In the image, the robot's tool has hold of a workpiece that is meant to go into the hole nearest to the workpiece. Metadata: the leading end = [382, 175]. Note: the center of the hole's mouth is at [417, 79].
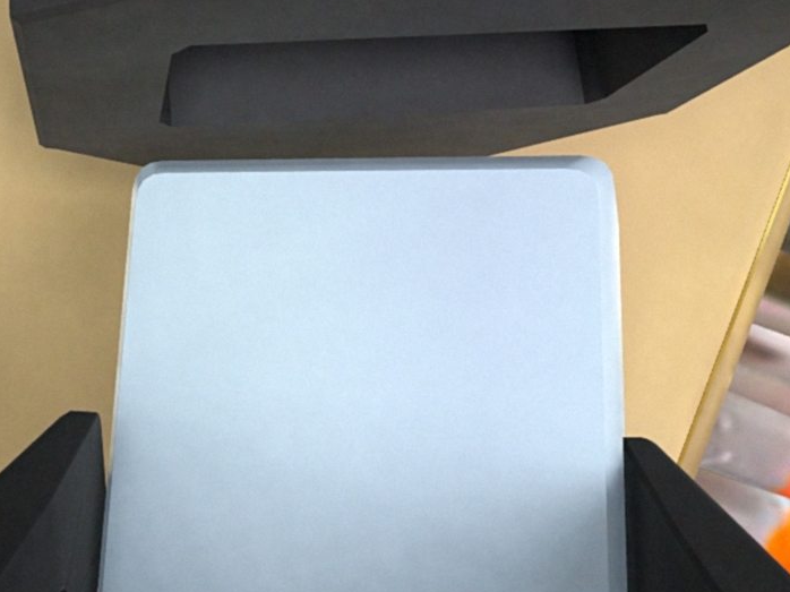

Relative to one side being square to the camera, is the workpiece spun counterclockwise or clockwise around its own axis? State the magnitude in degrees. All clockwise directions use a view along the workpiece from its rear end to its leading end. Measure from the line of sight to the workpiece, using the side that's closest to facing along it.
12 deg counterclockwise
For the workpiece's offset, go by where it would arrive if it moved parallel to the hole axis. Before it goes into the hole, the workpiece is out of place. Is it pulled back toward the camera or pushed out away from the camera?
Pushed out
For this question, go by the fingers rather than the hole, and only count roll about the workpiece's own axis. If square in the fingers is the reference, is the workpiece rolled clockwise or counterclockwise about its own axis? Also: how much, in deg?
14 deg counterclockwise
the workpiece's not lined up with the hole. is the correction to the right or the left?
to the right
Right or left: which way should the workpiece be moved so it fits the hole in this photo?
right
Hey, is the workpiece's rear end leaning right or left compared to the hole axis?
Left
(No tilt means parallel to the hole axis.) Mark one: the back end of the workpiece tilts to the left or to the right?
left
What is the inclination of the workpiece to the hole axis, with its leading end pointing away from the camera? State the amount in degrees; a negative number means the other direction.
1
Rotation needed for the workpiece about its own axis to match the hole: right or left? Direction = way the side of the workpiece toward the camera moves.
Right
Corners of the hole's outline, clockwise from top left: [173, 46], [721, 23], [596, 103], [158, 127]
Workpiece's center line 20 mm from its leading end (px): [377, 377]
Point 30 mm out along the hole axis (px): [455, 379]
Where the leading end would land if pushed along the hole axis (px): [372, 87]
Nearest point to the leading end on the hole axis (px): [428, 168]
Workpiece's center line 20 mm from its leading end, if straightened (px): [405, 377]
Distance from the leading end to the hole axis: 4.8 mm
